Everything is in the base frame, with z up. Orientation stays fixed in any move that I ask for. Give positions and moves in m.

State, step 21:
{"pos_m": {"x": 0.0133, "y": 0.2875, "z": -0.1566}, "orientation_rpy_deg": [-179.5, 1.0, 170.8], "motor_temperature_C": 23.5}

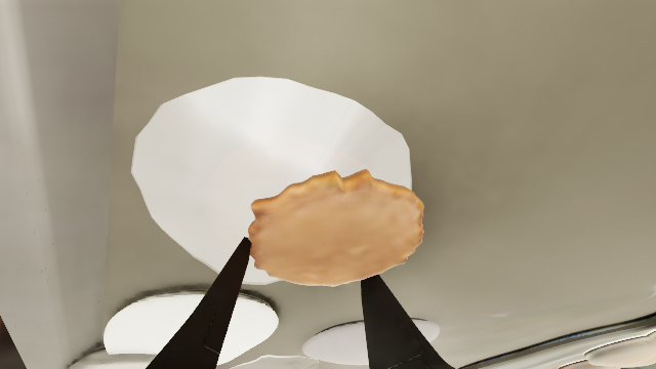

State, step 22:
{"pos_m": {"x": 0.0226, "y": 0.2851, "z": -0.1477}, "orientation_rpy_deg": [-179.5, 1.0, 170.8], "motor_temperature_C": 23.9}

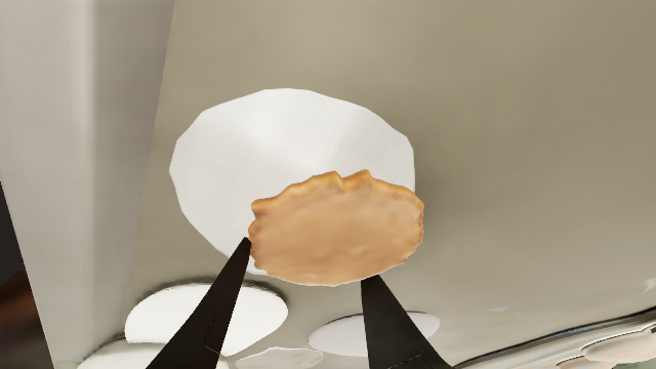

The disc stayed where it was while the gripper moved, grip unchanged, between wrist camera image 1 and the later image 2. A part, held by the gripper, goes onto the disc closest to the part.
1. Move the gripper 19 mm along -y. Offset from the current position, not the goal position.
{"x": 0.0000, "y": -0.0190, "z": 0.0000}
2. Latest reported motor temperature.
23.9 C
